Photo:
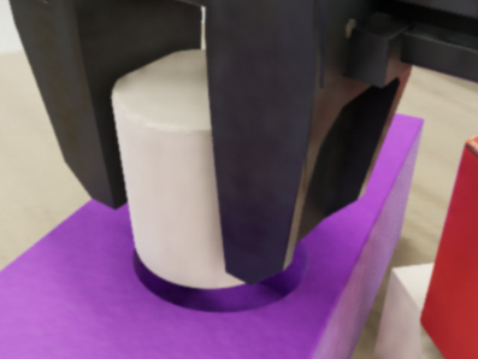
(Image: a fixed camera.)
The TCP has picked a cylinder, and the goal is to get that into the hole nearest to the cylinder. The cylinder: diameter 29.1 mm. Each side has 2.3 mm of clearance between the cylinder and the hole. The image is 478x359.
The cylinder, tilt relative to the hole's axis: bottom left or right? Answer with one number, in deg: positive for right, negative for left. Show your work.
Bottom at (214, 237)
30 mm back along its center line: (206, 88)
If it were straight, that would be at (216, 82)
The difference has a component of 10.0 px left
At about 6.34 px/mm, that's 10.0 / 6.34 = 1.6 mm
Its top leans asin(1.6 / 30) = 3° that way, so its bottom points right
So: 3

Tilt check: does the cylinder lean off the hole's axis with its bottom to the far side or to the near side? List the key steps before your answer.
Bottom at (214, 237)
30 mm back along its center line: (206, 88)
If it were straight, that would be at (216, 82)
The difference has a component of 5.5 px to the near side
At about 2.34 px/mm, that's 5.5 / 2.34 = 2.4 mm
Its top leans asin(2.4 / 30) = 5° that way, so its bottom points to the far side
So: Far side
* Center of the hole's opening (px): (221, 254)
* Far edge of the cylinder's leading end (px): (215, 192)
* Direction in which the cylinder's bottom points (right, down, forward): [-0.01, 0.78, 0.63]
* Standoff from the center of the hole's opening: 4.9 mm
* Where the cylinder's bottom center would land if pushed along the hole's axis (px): (214, 258)
